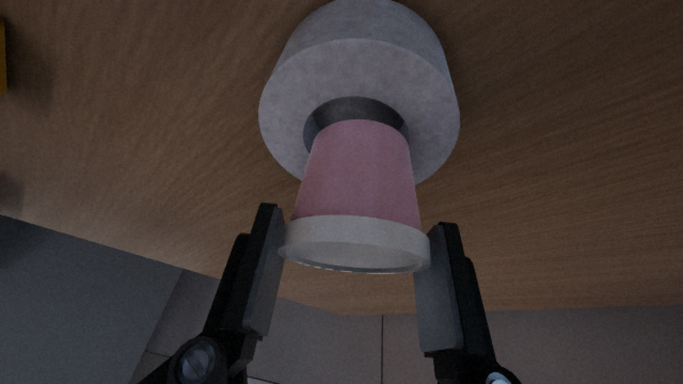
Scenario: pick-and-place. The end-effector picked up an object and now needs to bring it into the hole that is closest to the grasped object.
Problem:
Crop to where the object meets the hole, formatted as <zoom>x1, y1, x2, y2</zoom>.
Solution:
<zoom>220, 40, 460, 280</zoom>
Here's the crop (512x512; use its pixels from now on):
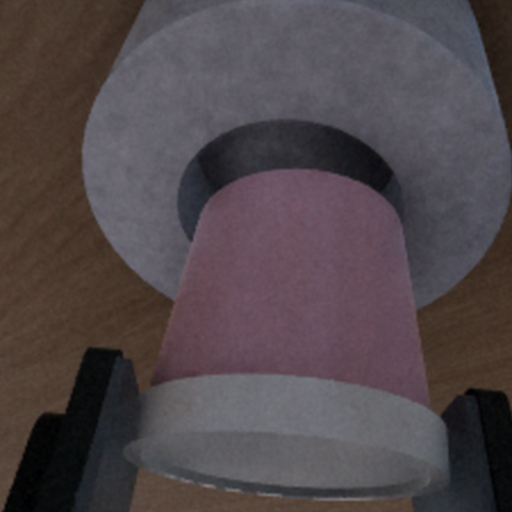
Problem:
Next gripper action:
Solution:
Swing the object's rear end 9.2° to the near side, pivoting on its leading end. Shift the object 2.7 mm left and 0.9 mm to the near side. Then slide it straight in.
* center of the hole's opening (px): (288, 220)
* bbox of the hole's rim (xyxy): [177, 120, 404, 291]
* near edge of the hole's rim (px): (296, 119)
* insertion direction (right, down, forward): [0.11, -0.81, 0.57]
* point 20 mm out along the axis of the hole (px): (280, 290)
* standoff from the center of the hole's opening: 4.8 mm
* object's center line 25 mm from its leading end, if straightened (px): (290, 334)
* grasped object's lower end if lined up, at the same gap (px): (286, 236)
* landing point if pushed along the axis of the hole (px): (299, 224)
